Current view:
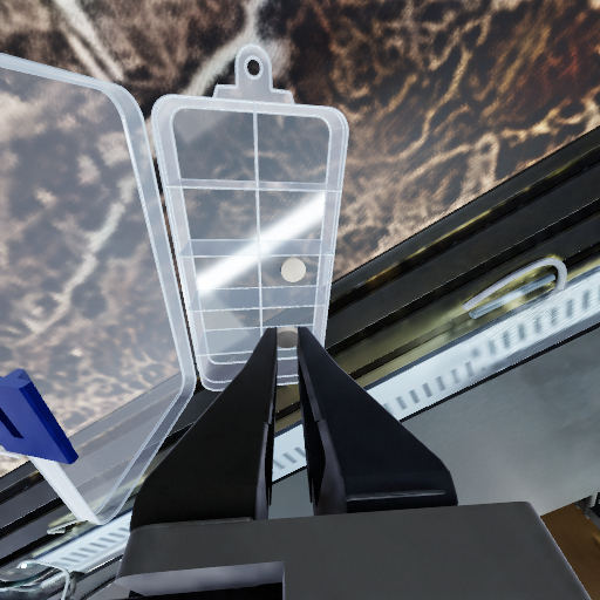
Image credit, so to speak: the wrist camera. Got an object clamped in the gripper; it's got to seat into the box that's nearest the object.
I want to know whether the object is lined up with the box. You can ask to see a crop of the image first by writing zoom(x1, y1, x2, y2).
zoom(200, 220, 380, 400)
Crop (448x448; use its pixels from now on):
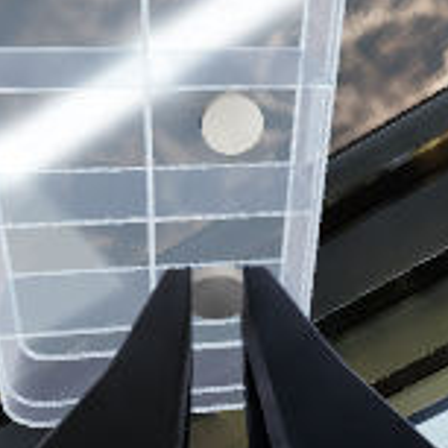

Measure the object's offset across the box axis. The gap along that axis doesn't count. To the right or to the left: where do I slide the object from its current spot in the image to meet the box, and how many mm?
To the right, 3.8 mm

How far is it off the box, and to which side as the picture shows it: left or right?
3.8 mm to the left

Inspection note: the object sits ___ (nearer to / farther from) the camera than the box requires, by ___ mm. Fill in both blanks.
Nearer to, 3.1 mm

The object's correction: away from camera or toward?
Away from the camera.

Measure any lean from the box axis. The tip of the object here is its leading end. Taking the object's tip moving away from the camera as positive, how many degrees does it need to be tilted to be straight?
11°
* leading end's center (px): (216, 282)
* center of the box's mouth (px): (234, 270)
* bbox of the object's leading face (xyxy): [183, 260, 249, 303]
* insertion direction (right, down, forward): [-0.16, -0.50, 0.85]
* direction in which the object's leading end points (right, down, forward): [-0.08, -0.67, 0.73]
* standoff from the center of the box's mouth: 6.2 mm
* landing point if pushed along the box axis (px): (212, 262)
